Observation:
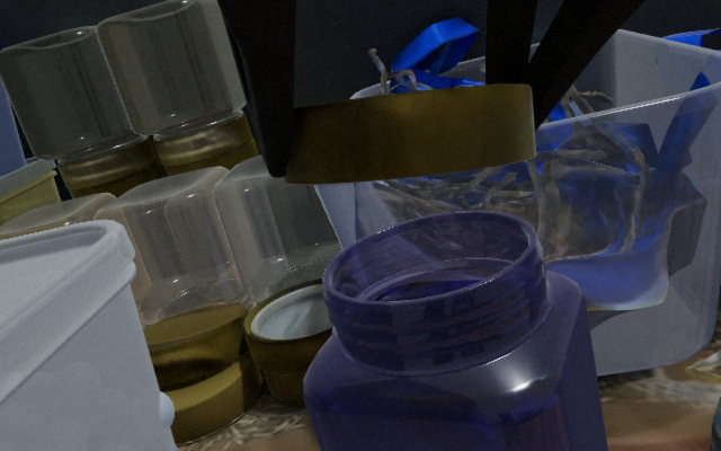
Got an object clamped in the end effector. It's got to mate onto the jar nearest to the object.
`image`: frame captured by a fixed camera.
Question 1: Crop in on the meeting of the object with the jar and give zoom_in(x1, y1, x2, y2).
zoom_in(240, 71, 620, 451)
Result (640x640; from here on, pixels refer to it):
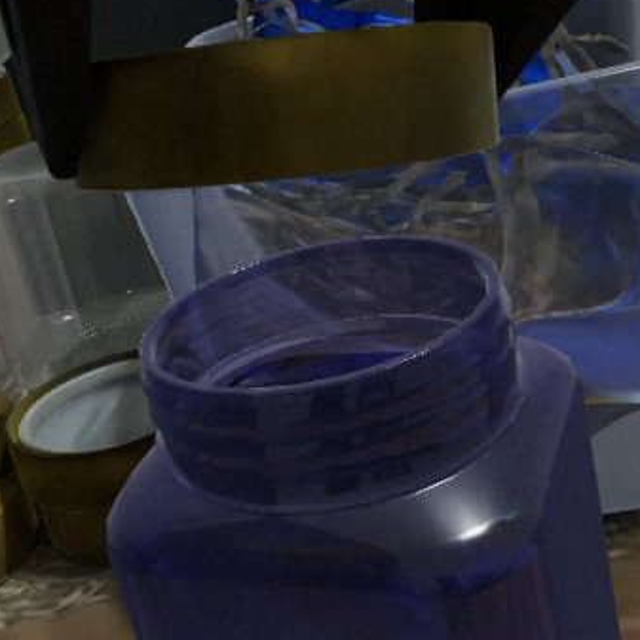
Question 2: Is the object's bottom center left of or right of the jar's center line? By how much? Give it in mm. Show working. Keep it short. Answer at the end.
Bottom at (283, 164), jar at (314, 303)
Gap along the axis ≈ 20.8 mm
Pushed straight on, it lands at (315, 301)
Its miss has a component of 2.1 px right
Scale that way ≈ 7.05 px/mm
Offset = 2.1 / 7.05 = 0.3 mm
Final answer: 0.3 mm right
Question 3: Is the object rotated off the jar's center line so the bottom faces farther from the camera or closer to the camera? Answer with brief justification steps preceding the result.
Bottom at (283, 164)
10 mm back along its center line: (276, 90)
If it were straight, that would be at (266, 93)
The difference has a component of 2.5 px farther from the camera
At about 1.36 px/mm, that's 2.5 / 1.36 = 1.8 mm
Its top leans asin(1.8 / 10) = 10° that way, so its bottom points closer to the camera
Final answer: Closer
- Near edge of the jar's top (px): (332, 383)
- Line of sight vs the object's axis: 87°
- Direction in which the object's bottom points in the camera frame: [0.11, 0.98, 0.14]
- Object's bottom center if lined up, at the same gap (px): (281, 165)
